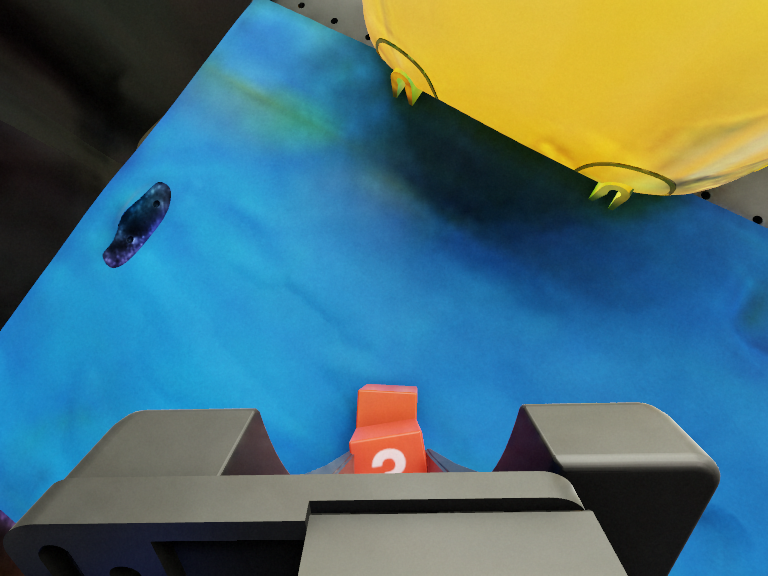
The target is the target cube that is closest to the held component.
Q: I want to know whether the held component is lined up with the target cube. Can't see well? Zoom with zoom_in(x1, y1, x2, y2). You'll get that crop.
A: zoom_in(260, 330, 500, 570)
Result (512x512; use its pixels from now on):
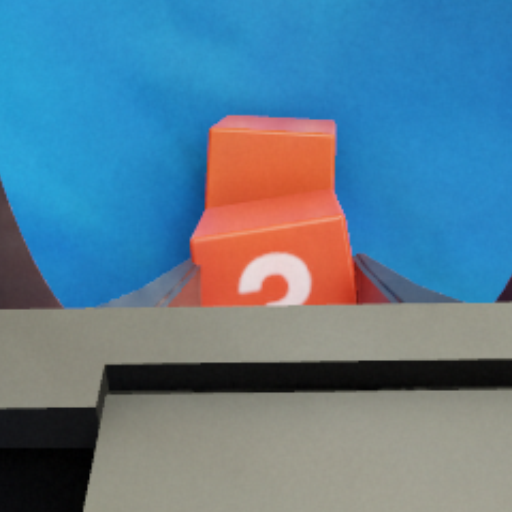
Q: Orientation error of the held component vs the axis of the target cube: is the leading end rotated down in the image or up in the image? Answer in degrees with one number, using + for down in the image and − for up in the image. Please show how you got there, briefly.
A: Leading end at (278, 267)
20 mm back along its center line: (279, 295)
If it were straight, that would be at (271, 298)
The difference has a component of 3.1 px up in the image
At about 5.48 px/mm, that's 3.1 / 5.48 = 0.6 mm
Its tail end leans asin(0.6 / 20) = 2° that way, so its leading end points down in the image
Final answer: 2
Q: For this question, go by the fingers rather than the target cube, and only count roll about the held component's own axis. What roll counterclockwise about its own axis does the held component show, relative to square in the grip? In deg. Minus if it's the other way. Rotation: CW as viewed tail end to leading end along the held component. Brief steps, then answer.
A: Across its leading end, its midline runs from (212, 278) to (344, 256)
Square in the fingers, that would run from (212, 268) to (345, 266)
So it's rolled about 8° counterclockwise
Final answer: 8
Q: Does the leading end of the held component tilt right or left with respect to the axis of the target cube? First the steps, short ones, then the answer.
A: Leading end at (278, 267)
20 mm back along its center line: (279, 295)
If it were straight, that would be at (271, 298)
The difference has a component of 7.9 px right
At about 5.08 px/mm, that's 7.9 / 5.08 = 1.6 mm
Its tail end leans asin(1.6 / 20) = 5° that way, so its leading end points left
Final answer: left
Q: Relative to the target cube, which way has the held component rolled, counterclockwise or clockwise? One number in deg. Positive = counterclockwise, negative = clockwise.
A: 11
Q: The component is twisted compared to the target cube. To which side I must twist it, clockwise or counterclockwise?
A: Clockwise
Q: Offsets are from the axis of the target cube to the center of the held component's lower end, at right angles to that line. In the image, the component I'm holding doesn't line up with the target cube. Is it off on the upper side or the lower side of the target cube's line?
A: lower
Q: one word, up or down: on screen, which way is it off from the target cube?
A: down
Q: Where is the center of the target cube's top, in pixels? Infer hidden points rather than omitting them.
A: (268, 197)
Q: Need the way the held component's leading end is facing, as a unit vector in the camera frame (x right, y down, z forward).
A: [0.02, 0.20, 0.98]
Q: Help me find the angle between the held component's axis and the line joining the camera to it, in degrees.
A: 14 deg
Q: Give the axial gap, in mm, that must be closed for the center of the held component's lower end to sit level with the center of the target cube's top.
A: Can't tell exactly from nearly end-on: probably 0 to 17 mm. A side view would settle it.
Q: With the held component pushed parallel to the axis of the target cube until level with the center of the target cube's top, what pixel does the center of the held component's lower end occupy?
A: (279, 264)
